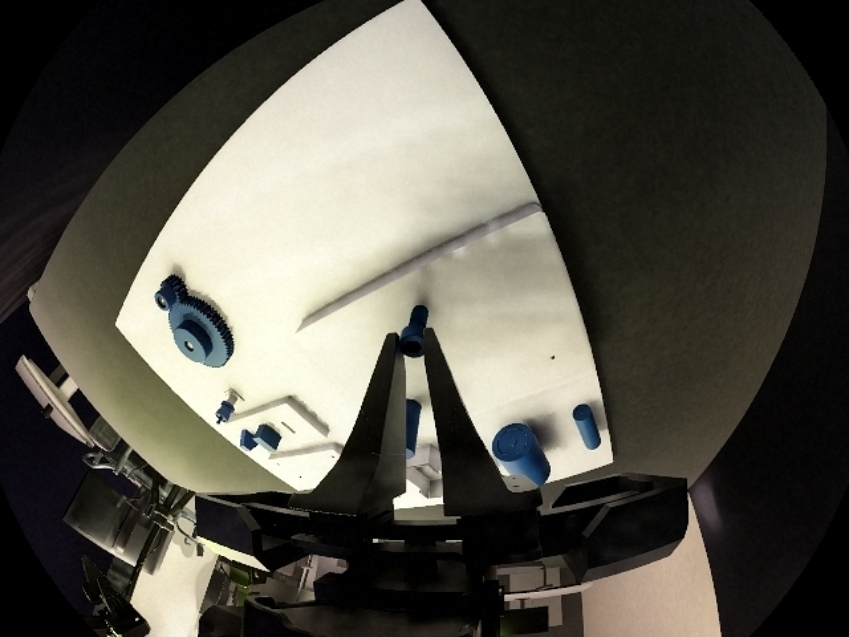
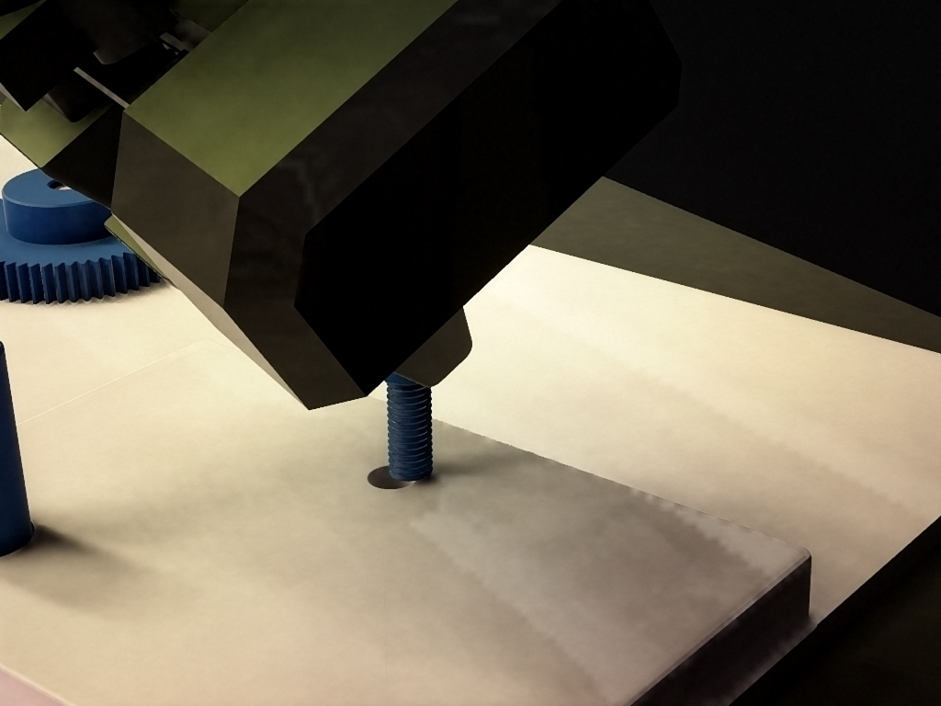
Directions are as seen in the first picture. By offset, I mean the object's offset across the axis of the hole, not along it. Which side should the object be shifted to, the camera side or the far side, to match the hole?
The far side, 3 mm.
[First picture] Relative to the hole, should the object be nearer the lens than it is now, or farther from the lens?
Farther
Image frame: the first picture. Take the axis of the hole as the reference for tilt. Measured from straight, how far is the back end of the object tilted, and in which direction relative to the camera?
2°, toward the camera
